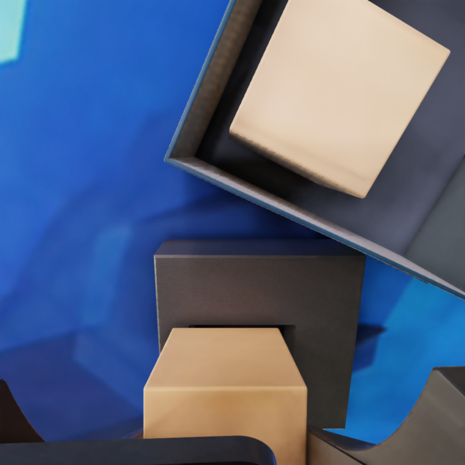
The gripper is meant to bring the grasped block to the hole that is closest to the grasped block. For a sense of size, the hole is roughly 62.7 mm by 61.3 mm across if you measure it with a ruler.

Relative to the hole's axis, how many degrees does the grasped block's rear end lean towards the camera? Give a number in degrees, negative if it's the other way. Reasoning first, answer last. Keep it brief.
Leading end at (225, 380)
30 mm back along its center line: (225, 415)
If it were straight, that would be at (225, 427)
The difference has a component of 10.6 px nearer to the camera
At about 1.78 px/mm, that's 10.6 / 1.78 = 6.0 mm
Its rear end leans asin(6.0 / 30) = 12° that way, so its leading end points further from the camera
=> 12
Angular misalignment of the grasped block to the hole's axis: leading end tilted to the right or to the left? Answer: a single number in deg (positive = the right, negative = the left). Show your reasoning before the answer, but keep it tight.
Leading end at (225, 380)
30 mm back along its center line: (225, 415)
If it were straight, that would be at (225, 427)
The difference has a component of 0.7 px to the right
At about 2.18 px/mm, that's 0.7 / 2.18 = 0.3 mm
Its rear end leans asin(0.3 / 30) = 1° that way, so its leading end points to the left
=> -1
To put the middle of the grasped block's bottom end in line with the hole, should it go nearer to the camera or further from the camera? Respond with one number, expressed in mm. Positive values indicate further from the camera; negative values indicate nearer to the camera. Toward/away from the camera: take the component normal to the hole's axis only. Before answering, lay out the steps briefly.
Leading end at (225, 380), hole at (241, 372)
Gap along the axis ≈ 11.0 mm
Pushed straight in, it lands at (225, 367)
Its miss has a component of 5.5 px nearer to the camera
Scale that way ≈ 1.45 px/mm
Offset = 5.5 / 1.45 = 3.8 mm
=> 3.8
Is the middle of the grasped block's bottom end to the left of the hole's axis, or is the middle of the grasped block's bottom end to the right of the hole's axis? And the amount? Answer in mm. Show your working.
Leading end at (225, 380), hole at (241, 372)
Gap along the axis ≈ 11.0 mm
Pushed straight in, it lands at (225, 367)
Its miss has a component of 15.7 px to the left
Scale that way ≈ 1.69 px/mm
Offset = 15.7 / 1.69 = 9.3 mm
=> 9.3 mm left
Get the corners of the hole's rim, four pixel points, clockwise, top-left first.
(188, 324), (296, 324), (289, 415), (190, 415)
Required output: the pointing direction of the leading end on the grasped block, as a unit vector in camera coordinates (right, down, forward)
[-0.02, -0.05, 1.00]
